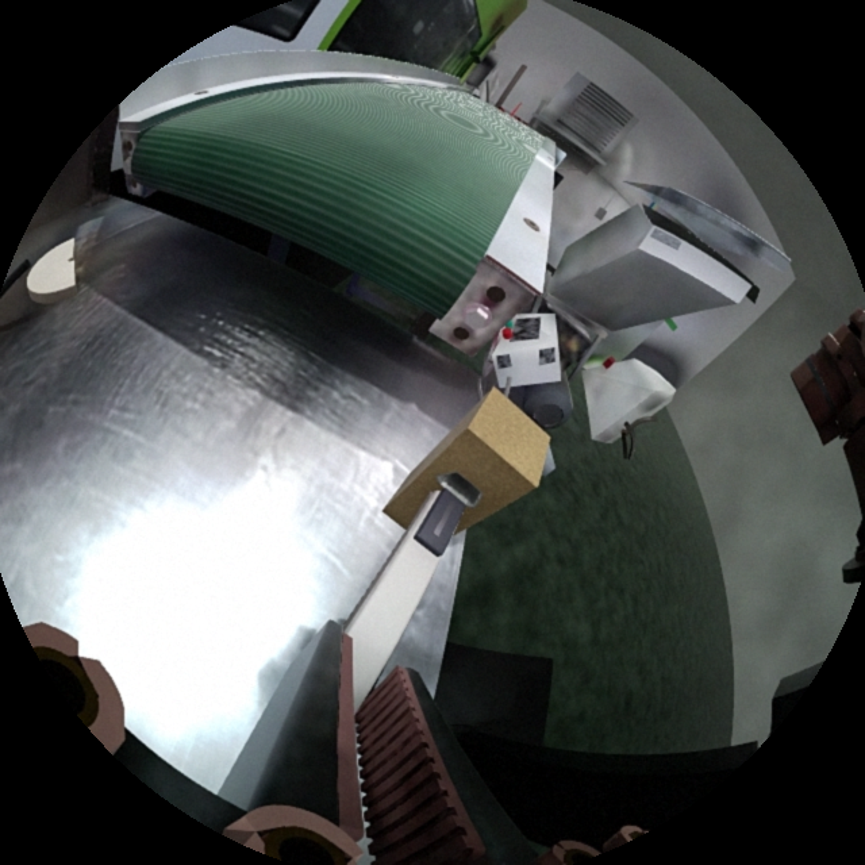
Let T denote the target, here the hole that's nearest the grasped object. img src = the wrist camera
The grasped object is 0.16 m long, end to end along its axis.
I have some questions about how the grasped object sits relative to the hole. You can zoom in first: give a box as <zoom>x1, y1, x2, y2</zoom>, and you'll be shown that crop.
<zoom>340, 430, 560, 650</zoom>
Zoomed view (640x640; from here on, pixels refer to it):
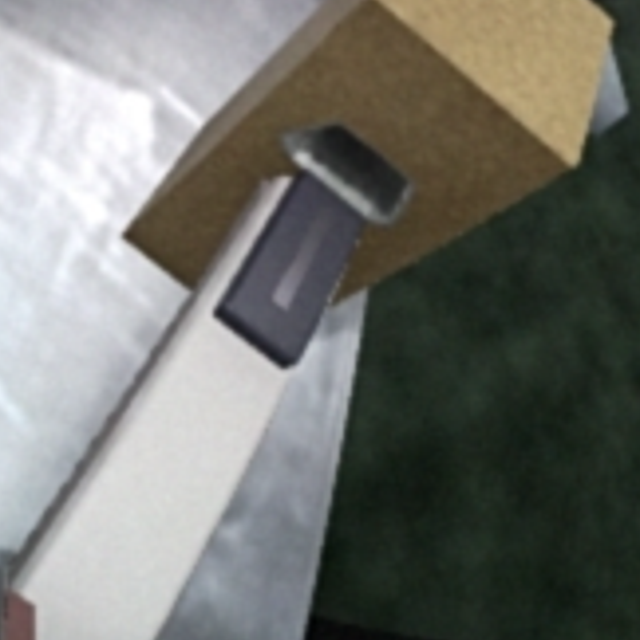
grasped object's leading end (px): [319, 204]
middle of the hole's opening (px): [351, 170]
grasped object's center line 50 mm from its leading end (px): [158, 489]
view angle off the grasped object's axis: 45°
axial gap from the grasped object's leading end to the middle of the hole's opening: 4 mm
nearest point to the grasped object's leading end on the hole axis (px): [340, 190]
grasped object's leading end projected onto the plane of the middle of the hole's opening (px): [330, 185]

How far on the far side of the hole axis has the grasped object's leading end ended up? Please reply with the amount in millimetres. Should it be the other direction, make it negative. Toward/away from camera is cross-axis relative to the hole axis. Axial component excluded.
5

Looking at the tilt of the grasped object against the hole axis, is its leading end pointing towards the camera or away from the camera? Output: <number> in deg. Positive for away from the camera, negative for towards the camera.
7

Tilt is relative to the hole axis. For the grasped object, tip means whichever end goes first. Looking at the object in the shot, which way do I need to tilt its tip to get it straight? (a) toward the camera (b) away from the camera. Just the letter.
a

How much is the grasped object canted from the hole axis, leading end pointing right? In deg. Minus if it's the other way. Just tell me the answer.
-1
